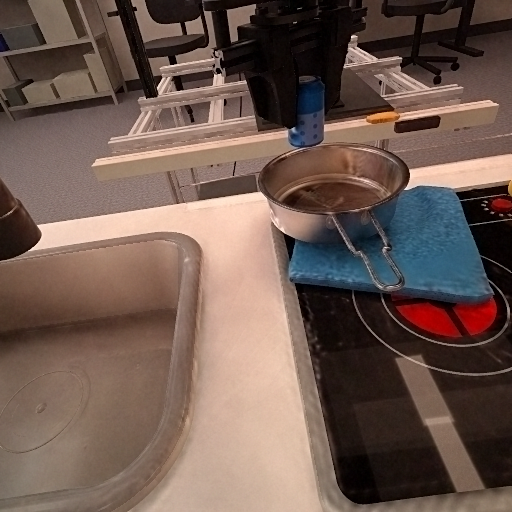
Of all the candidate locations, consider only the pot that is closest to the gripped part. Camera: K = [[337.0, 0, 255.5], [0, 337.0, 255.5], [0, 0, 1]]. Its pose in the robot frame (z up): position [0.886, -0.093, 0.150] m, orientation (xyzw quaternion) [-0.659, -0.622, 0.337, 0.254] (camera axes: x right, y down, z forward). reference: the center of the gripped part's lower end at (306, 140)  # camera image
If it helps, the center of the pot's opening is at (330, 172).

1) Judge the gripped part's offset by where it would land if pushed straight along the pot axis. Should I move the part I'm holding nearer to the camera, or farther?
I should move it farther.
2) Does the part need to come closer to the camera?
No.
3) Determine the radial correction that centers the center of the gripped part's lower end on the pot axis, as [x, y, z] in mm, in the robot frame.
[-5.9, 15.9, 0.0]
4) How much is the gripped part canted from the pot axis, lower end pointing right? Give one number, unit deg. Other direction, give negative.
-0.4
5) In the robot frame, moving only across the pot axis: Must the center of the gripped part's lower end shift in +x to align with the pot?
no
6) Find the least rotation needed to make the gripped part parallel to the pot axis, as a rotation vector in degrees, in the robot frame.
[0, -1, 0]
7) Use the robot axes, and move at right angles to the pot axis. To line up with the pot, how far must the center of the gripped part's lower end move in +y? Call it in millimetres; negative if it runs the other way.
15.9
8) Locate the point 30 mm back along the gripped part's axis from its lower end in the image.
(304, 88)
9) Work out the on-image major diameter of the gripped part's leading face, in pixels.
36 px
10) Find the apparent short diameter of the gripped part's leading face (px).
14 px
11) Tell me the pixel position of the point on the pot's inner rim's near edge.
(332, 210)
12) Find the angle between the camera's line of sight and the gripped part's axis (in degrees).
67.0°
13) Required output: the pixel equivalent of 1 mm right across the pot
1.5
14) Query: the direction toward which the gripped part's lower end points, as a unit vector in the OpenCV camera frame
[0.12, 0.75, 0.65]
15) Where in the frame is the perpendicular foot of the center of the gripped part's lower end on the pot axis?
(330, 133)
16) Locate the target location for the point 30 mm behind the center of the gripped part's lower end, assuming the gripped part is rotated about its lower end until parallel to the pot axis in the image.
(304, 88)
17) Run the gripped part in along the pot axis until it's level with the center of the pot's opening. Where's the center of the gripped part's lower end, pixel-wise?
(307, 179)
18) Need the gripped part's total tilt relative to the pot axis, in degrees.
0.7°
